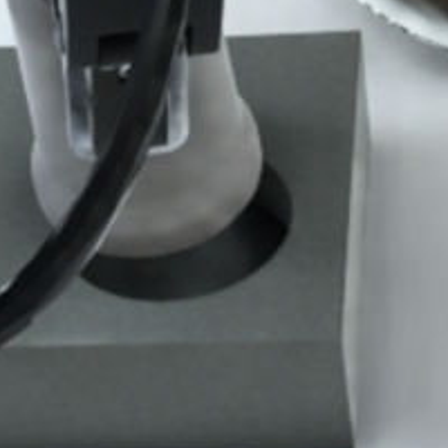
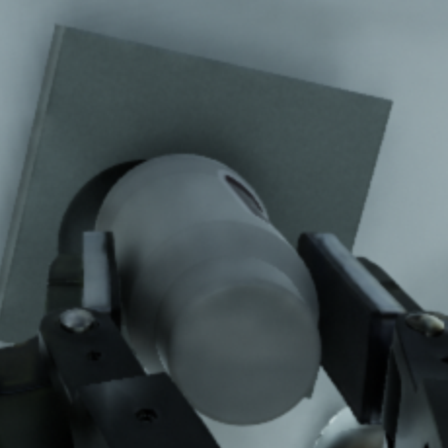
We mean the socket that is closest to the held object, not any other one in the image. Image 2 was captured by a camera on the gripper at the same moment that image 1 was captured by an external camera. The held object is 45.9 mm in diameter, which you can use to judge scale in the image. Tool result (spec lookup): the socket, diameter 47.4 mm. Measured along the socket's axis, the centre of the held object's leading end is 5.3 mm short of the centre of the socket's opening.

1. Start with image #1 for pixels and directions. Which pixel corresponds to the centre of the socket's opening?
(174, 218)
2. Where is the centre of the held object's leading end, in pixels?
(149, 174)
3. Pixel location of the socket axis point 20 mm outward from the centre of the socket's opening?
(161, 142)
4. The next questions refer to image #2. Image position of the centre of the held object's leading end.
(179, 237)
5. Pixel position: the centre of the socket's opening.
(143, 244)
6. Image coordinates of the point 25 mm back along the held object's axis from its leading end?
(194, 267)
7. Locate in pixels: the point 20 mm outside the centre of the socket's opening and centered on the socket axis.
(159, 270)
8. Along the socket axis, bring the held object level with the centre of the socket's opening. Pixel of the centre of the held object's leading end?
(174, 231)
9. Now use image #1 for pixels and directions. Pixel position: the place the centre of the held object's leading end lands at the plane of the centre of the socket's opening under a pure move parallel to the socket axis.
(152, 193)
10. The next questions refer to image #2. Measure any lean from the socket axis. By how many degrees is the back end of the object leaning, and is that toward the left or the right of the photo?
6°, toward the left.
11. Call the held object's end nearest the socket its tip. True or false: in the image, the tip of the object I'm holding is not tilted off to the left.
True
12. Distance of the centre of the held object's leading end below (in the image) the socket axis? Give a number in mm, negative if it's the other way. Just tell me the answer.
-3
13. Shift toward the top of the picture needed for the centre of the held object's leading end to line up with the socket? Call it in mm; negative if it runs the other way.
-3
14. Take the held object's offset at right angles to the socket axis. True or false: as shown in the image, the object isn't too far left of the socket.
True
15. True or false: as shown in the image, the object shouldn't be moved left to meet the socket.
False
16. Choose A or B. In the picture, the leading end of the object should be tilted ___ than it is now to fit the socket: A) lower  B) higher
B
